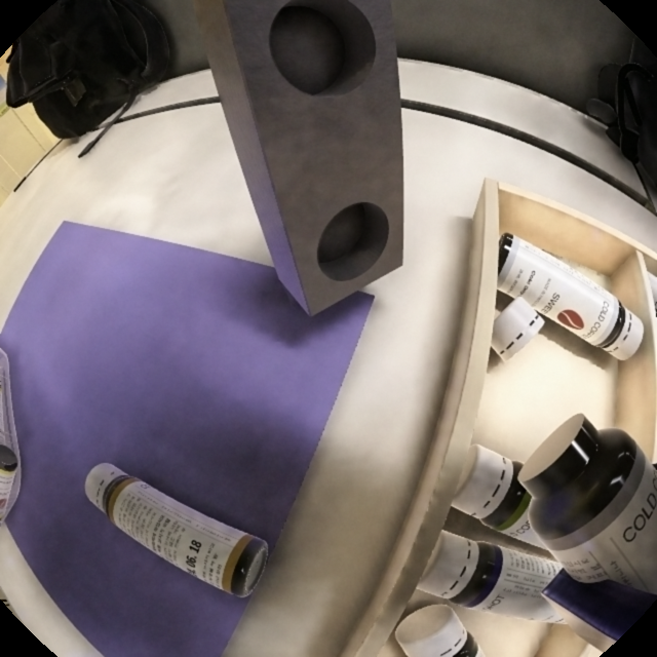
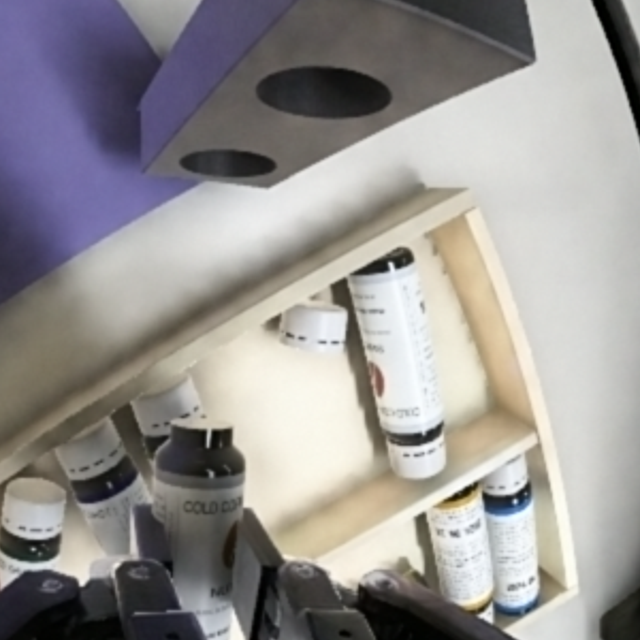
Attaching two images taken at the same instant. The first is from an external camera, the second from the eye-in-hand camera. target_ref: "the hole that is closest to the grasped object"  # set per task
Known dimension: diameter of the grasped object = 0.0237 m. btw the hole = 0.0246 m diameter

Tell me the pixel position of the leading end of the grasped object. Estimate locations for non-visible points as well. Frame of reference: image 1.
[551, 447]
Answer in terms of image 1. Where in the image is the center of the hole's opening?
[355, 243]
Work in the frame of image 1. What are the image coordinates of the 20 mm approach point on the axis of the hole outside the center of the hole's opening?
[405, 280]
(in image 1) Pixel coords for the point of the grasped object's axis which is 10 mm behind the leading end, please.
[582, 483]
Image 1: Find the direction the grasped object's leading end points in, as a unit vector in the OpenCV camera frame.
[-0.56, -0.64, 0.53]
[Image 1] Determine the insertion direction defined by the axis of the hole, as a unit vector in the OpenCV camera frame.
[-0.53, -0.61, 0.59]
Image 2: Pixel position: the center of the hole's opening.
[228, 164]
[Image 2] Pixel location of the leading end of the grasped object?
[201, 423]
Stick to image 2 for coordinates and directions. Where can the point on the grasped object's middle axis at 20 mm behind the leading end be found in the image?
[198, 499]
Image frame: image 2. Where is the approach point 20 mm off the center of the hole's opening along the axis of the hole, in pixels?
[228, 238]
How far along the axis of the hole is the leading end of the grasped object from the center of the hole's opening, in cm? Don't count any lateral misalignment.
6.75 cm
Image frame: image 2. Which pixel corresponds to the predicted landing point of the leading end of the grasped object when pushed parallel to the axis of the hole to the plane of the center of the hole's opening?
[206, 160]
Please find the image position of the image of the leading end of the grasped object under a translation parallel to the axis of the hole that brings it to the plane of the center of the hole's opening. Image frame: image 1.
[337, 249]
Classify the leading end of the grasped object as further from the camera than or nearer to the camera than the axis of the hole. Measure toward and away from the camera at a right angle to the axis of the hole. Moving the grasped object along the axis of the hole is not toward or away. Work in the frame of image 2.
nearer
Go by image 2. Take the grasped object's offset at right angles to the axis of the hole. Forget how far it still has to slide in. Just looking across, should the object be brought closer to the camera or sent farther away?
farther away
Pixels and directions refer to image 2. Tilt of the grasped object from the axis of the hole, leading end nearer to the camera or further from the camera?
nearer
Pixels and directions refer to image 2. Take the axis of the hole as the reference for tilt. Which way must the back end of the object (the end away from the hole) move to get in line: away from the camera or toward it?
Toward it
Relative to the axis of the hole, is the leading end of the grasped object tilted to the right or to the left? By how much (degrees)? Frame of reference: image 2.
0°
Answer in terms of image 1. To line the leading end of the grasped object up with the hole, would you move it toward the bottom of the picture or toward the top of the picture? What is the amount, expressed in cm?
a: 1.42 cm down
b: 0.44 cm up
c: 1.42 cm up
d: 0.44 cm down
b
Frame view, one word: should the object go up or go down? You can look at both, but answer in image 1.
up
